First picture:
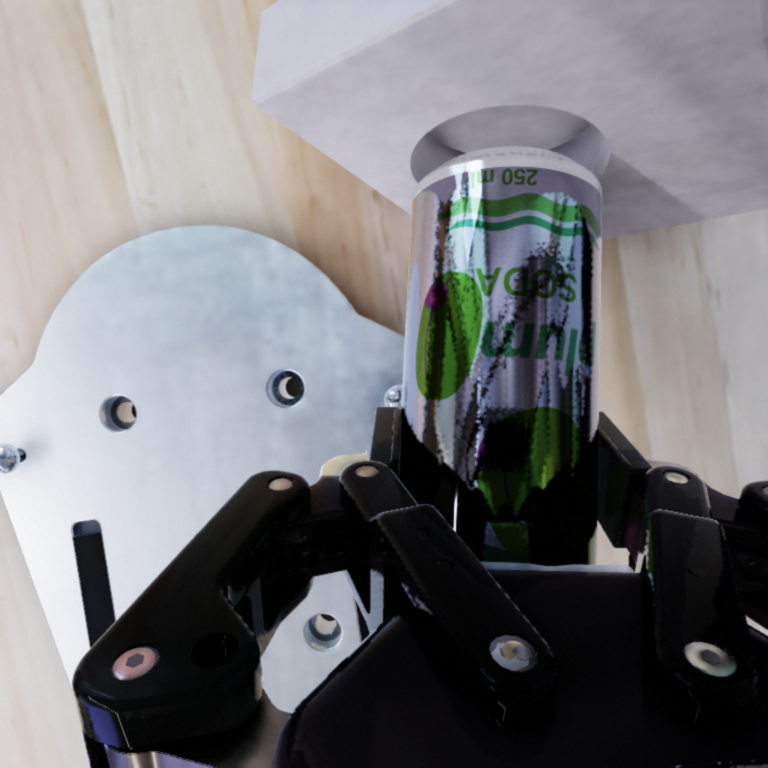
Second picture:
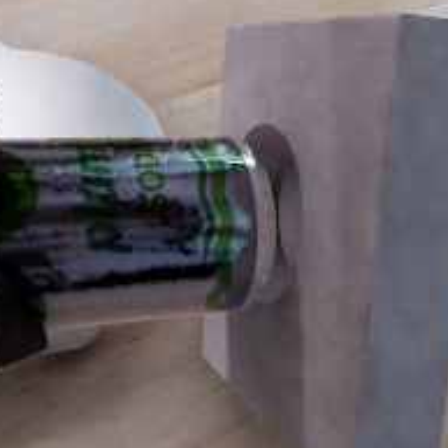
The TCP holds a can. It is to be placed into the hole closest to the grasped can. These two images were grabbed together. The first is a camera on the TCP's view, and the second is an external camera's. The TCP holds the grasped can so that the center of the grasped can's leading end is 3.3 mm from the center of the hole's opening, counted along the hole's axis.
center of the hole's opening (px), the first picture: (506, 167)
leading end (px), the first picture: (504, 184)
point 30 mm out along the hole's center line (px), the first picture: (502, 267)
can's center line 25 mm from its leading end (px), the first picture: (501, 268)
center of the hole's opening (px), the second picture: (260, 212)
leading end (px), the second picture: (247, 221)
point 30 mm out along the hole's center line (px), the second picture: (168, 212)
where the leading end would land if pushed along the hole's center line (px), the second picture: (257, 221)
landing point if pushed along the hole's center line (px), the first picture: (504, 174)
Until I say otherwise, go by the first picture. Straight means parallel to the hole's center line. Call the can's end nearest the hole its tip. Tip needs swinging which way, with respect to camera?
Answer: Away from the camera.
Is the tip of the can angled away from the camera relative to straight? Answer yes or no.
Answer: no
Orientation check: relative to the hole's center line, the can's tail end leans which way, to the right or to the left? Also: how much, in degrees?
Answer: 0 degrees
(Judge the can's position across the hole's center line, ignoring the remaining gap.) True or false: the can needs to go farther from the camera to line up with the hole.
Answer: False
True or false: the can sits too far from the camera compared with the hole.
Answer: True
